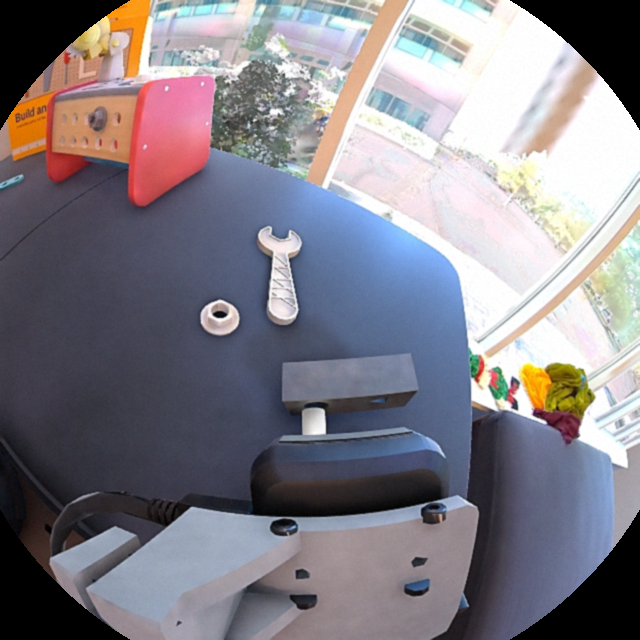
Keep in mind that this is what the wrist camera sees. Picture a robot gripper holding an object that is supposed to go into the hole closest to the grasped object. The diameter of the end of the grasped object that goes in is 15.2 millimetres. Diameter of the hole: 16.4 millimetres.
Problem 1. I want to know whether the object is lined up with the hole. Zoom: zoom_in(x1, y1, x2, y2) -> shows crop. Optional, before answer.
zoom_in(270, 380, 370, 480)
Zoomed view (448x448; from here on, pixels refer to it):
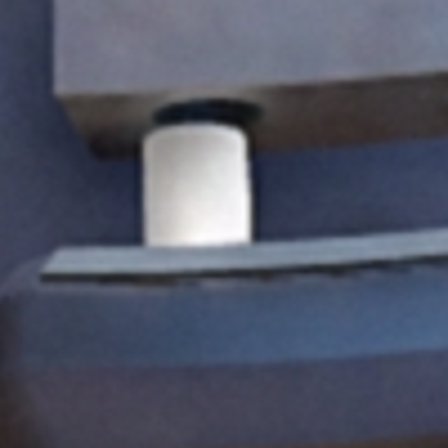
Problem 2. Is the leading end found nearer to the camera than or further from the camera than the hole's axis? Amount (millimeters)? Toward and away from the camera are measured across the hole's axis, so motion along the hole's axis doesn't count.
Hard to tell from this view: somewhere between 2 mm further and 12 mm further. A closer look or another angle would help.
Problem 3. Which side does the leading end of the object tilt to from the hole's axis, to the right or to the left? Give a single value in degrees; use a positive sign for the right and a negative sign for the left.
0
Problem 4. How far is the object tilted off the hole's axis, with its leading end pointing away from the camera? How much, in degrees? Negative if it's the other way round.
0
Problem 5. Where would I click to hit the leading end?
(194, 136)
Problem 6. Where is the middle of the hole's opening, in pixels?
(208, 115)
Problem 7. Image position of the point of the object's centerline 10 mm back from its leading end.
(196, 200)
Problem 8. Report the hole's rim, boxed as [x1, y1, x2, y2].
[152, 98, 265, 130]
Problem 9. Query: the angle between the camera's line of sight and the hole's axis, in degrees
74°
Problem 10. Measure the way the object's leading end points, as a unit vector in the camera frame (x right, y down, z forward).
[-0.04, -0.82, 0.58]
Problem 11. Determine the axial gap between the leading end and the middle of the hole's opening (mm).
2 mm
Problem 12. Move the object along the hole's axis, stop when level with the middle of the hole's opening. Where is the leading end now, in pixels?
(194, 125)
